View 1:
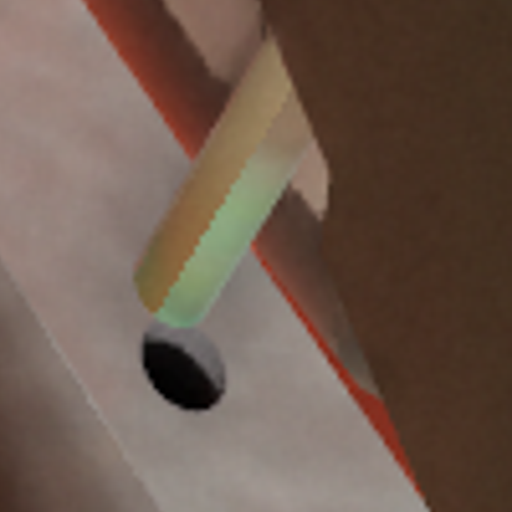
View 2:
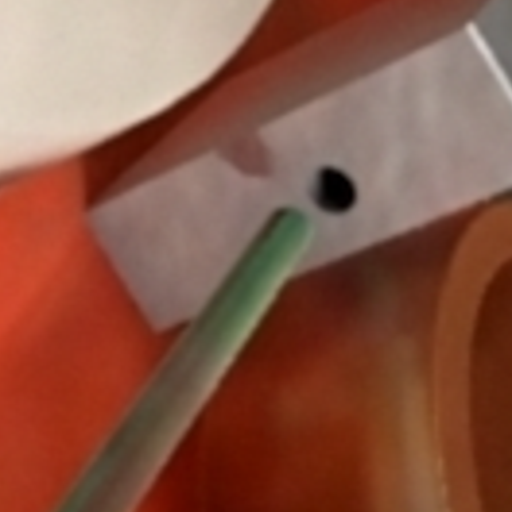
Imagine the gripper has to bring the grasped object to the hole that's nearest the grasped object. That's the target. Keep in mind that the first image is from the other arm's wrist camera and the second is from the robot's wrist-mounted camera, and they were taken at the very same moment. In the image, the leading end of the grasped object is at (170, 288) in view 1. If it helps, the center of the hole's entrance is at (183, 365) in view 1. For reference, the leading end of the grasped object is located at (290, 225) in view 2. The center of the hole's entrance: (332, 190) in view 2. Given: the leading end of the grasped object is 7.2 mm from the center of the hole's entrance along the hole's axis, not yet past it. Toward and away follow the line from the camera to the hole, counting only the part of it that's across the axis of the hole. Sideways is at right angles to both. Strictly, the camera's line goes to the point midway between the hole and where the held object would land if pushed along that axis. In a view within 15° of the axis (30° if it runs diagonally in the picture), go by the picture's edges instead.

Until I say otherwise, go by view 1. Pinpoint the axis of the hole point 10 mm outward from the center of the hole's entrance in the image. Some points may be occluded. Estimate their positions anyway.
(213, 322)
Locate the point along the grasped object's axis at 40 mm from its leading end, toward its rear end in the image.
(277, 109)
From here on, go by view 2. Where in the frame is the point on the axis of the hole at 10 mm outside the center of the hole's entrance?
(305, 222)
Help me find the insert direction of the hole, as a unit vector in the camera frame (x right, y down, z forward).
[0.44, -0.28, 0.86]
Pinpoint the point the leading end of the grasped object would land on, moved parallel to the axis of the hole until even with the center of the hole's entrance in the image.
(309, 202)
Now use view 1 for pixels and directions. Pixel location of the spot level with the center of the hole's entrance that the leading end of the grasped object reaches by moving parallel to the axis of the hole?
(149, 319)
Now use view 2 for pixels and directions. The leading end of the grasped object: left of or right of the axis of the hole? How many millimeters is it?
Left, 1 mm
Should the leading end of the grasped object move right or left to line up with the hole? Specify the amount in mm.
Right, 1 mm
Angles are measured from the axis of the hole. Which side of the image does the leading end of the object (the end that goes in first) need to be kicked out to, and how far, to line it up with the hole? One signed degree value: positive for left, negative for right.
-3.1°
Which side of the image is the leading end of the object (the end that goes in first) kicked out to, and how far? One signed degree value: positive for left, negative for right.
3.1°
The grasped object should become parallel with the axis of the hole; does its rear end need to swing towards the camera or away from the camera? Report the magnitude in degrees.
Towards, 1.2 degrees
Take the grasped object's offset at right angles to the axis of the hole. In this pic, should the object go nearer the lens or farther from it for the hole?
Nearer
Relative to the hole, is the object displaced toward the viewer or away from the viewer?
Away from the viewer
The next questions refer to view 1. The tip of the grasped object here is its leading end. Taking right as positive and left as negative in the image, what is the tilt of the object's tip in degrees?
3.0°
